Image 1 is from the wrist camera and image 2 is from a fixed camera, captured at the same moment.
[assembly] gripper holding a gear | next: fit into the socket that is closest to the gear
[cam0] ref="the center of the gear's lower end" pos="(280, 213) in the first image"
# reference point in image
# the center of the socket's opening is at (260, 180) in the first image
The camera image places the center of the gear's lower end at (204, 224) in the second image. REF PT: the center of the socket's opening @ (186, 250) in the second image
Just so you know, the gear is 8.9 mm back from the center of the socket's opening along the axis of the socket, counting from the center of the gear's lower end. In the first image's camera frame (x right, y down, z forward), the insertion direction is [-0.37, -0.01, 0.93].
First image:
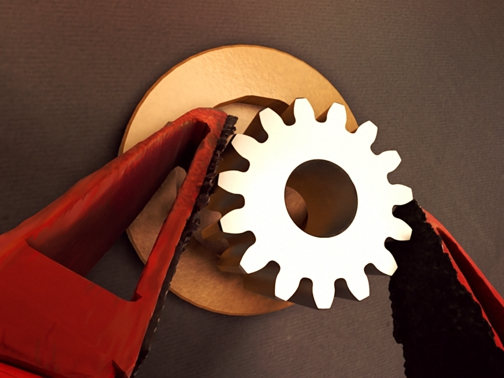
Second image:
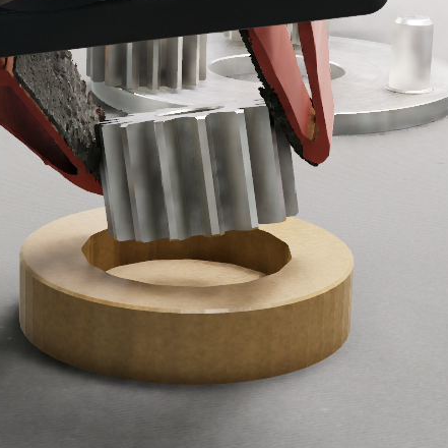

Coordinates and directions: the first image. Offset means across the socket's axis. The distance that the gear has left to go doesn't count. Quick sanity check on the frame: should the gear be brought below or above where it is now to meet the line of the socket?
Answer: Above
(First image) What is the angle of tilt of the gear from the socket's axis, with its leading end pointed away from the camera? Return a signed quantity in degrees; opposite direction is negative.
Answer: 8
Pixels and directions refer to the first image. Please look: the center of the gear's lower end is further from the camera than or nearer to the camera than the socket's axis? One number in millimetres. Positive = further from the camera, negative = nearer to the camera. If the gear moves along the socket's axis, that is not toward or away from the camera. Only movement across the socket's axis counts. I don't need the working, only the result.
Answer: 2.6
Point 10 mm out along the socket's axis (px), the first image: (275, 180)
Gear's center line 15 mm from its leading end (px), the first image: (302, 205)
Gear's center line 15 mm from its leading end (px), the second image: (195, 157)
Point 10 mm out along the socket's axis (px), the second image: (188, 208)
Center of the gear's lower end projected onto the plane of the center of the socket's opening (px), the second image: (203, 262)
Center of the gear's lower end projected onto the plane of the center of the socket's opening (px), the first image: (266, 211)
